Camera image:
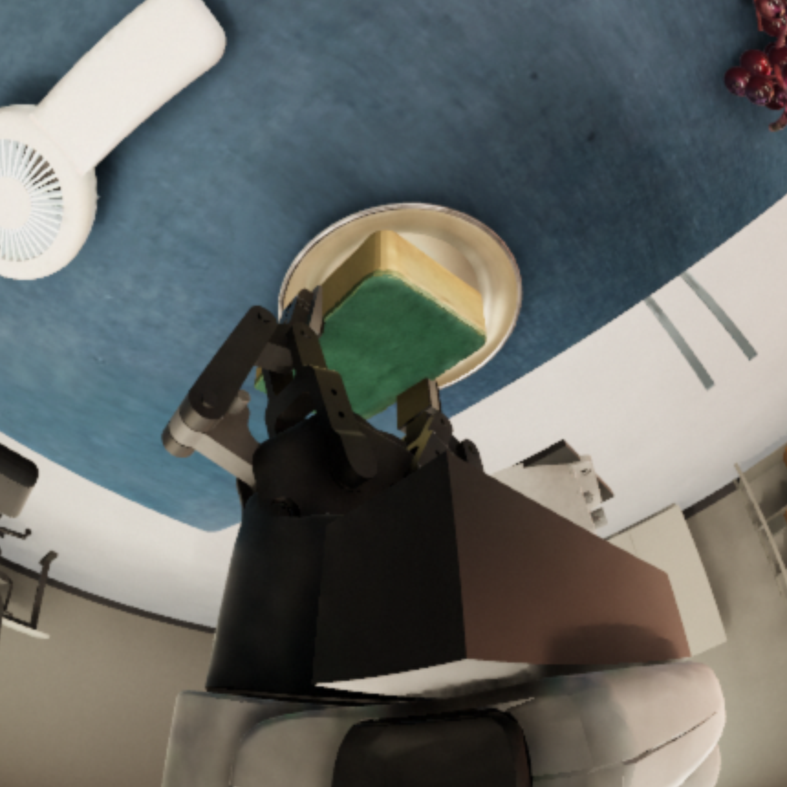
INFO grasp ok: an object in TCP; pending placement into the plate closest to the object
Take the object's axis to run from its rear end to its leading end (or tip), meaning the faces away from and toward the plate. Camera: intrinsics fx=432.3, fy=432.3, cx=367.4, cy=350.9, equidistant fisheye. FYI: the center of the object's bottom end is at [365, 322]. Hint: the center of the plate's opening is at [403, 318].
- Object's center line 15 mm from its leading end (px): [364, 345]
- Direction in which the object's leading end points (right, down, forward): [0.02, -0.79, 0.62]
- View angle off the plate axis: 40 degrees
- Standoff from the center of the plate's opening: 13 mm
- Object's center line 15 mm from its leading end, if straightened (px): [367, 342]
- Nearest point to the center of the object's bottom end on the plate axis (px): [406, 333]
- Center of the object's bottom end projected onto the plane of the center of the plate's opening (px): [363, 307]

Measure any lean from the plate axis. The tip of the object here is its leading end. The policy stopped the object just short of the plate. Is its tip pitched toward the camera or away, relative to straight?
Its tip is pitched toward the camera.

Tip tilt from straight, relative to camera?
7° toward the camera.

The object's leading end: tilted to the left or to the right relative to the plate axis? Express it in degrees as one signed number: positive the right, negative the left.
6

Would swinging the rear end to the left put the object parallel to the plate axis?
No

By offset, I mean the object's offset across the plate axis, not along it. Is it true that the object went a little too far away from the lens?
No

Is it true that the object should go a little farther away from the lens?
Yes
